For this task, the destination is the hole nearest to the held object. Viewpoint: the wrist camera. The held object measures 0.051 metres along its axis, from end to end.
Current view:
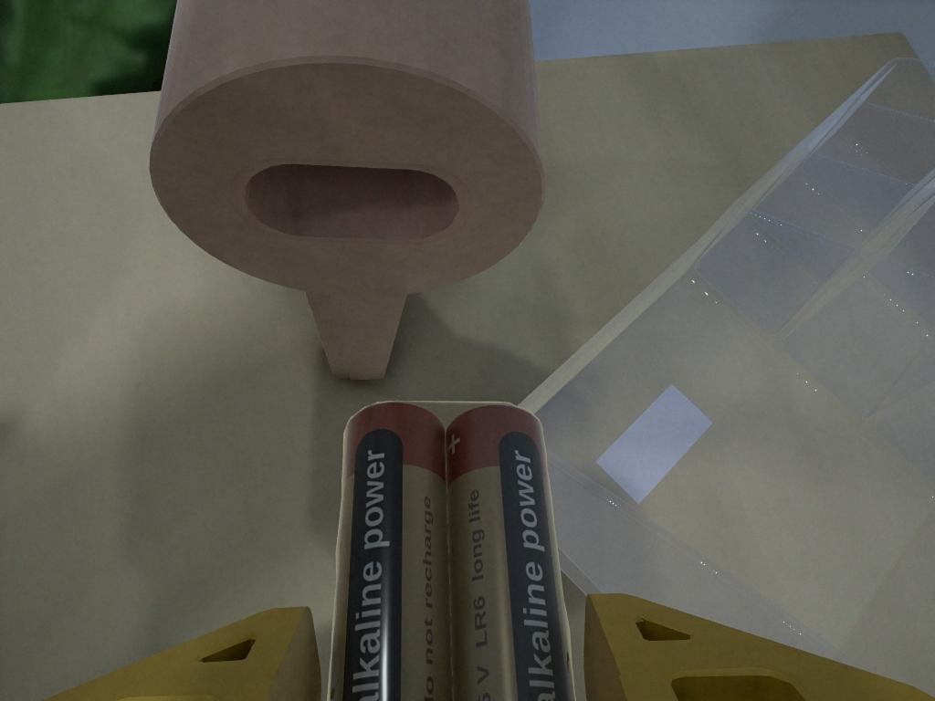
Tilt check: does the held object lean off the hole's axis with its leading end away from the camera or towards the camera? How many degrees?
Away, 13°

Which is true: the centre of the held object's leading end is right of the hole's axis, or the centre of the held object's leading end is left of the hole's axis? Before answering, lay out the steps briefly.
Leading end at (445, 420), hole at (353, 205)
Gap along the axis ≈ 34.1 mm
Pushed straight in, it lands at (442, 224)
Its miss has a component of 88.7 px right
Scale that way ≈ 6.28 px/mm
Offset = 88.7 / 6.28 = 14.1 mm
Final answer: Right

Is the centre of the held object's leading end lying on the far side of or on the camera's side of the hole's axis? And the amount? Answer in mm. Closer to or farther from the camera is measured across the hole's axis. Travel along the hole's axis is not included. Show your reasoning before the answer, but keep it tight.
Leading end at (445, 420), hole at (353, 205)
Gap along the axis ≈ 34.1 mm
Pushed straight in, it lands at (442, 224)
Its miss has a component of 16.9 px away from the camera
Scale that way ≈ 3.64 px/mm
Offset = 16.9 / 3.64 = 4.6 mm
Final answer: Far side, 4.6 mm
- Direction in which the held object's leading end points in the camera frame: [-0.04, -0.78, 0.62]
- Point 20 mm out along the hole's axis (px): (349, 318)
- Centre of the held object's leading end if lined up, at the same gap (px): (345, 408)
